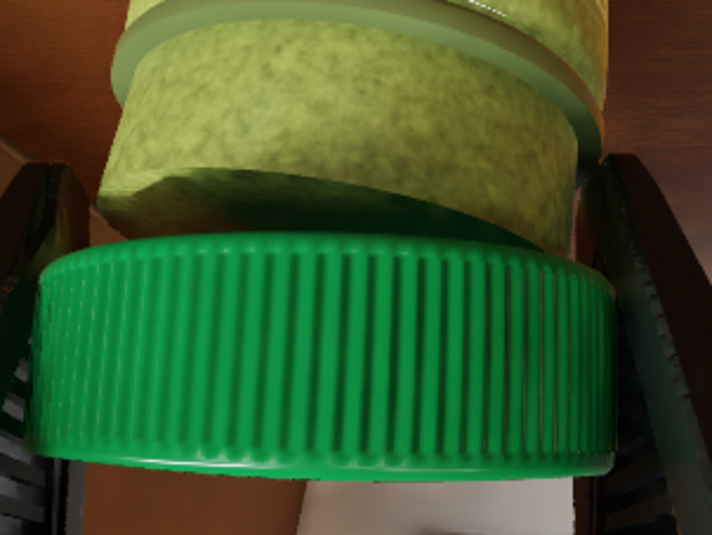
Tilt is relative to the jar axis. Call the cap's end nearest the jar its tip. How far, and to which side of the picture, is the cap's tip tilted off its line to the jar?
9° to the left

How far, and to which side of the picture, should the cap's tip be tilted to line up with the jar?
9° to the right

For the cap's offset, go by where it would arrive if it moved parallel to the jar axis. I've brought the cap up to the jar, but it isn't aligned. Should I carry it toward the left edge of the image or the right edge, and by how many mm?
The left edge, 1.1 mm

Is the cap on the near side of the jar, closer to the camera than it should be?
Yes

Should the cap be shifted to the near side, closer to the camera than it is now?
No

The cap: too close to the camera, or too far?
Too close
